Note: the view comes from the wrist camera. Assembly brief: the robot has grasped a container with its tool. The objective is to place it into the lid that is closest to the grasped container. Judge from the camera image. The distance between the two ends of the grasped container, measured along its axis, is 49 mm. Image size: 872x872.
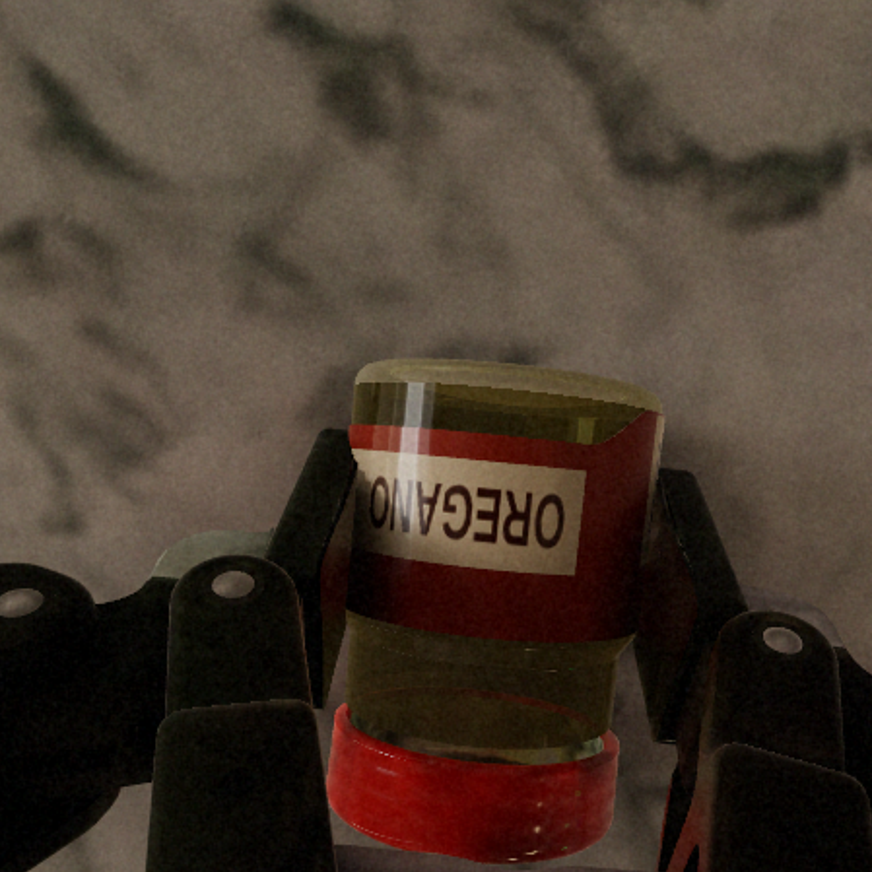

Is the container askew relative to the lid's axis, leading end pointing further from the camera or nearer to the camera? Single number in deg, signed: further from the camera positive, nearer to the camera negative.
1.5

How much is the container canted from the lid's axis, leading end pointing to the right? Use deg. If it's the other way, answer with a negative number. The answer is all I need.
0.7

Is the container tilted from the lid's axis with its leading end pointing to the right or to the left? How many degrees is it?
right, 0.7°

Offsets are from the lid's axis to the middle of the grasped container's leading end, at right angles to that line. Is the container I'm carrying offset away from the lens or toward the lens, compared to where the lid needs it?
It's offset toward the lens.

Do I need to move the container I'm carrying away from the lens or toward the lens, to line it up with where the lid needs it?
I need to move it away from the lens.
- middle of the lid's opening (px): [478, 721]
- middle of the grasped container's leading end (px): [478, 705]
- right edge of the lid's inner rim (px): [609, 735]
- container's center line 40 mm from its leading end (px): [503, 438]
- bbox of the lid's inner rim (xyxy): [344, 688, 609, 766]
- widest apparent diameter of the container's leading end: 268 px
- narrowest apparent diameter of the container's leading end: 76 px
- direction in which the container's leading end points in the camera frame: [-0.09, 0.99, 0.13]
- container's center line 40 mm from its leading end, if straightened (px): [507, 439]
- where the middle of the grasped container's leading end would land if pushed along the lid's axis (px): [476, 725]
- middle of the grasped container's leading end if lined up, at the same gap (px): [480, 701]
